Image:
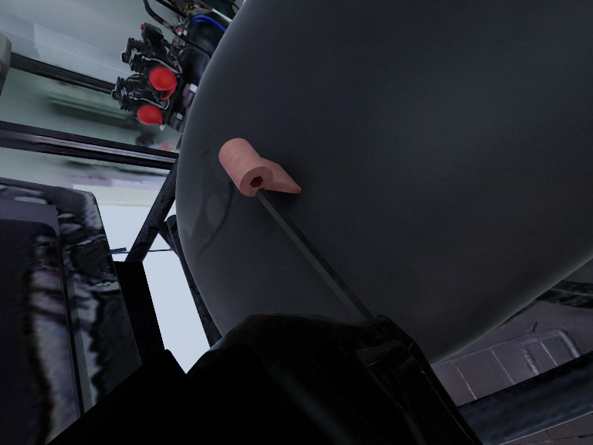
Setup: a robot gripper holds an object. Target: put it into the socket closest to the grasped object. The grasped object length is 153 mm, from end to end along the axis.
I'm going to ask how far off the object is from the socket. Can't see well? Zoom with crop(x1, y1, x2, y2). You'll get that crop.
crop(210, 150, 310, 250)
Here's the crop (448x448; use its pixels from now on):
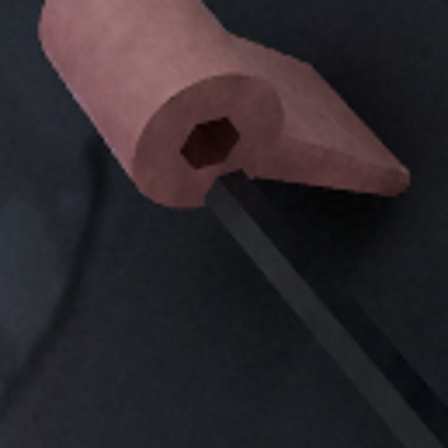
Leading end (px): (228, 191)
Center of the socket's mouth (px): (210, 143)
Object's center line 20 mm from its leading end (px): (337, 322)
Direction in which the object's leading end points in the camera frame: [-0.56, -0.65, 0.51]
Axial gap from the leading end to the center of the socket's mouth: 4.2 mm
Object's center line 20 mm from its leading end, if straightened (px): (329, 327)
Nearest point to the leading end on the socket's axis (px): (230, 169)
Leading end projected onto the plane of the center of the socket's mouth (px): (208, 165)
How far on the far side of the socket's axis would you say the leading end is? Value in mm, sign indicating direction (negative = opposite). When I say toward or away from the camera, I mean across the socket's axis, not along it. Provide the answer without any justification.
2.4
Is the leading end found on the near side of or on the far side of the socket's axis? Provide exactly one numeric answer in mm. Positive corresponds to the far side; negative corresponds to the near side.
2.4
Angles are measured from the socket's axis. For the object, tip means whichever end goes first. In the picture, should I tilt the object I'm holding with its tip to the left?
No
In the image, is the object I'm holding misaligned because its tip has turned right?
No
